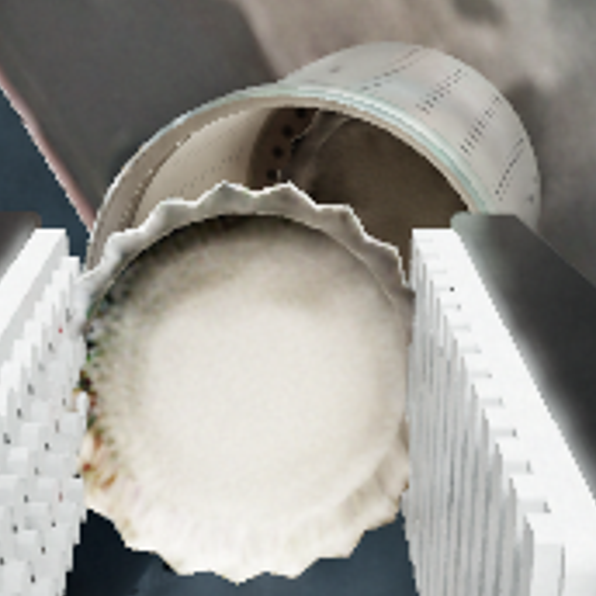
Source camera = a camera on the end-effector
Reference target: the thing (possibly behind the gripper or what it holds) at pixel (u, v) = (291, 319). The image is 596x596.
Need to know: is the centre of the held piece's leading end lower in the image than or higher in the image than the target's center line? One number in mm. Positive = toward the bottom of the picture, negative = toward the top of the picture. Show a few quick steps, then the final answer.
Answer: Leading end at [246, 374], target at [291, 319]
Gap along the axis ≈ 15.4 mm
Pushed straight in, it lands at [291, 319]
Its miss has a component of 0.7 px toward the top of the picture
Scale that way ≈ 11.38 px/mm
Offset = 0.7 / 11.38 = 0.1 mm
So: -0.1
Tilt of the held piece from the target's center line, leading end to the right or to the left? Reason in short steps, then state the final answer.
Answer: Leading end at [246, 374]
10 mm back along its center line: [244, 408]
If it were straight, that would be at [211, 417]
The difference has a component of 32.7 px to the right
At about 14.0 px/mm, that's 32.7 / 14.0 = 2.3 mm
Its rear end leans asin(2.3 / 10) = 13° that way, so its leading end points to the left
So: left
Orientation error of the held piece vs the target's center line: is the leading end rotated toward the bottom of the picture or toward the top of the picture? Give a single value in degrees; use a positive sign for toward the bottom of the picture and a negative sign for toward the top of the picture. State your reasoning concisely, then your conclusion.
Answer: Leading end at [246, 374]
10 mm back along its center line: [244, 408]
If it were straight, that would be at [211, 417]
The difference has a component of 10.5 px toward the top of the picture
At about 13.66 px/mm, that's 10.5 / 13.66 = 0.8 mm
Its rear end leans asin(0.8 / 10) = 5° that way, so its leading end points toward the bottom of the picture
So: 5
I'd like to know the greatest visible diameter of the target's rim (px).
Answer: 431
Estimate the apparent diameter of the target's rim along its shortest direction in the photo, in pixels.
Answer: 403
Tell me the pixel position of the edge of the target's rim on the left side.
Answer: [87, 307]
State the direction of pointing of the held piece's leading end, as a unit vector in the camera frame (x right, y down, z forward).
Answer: [-0.01, -0.35, 0.94]
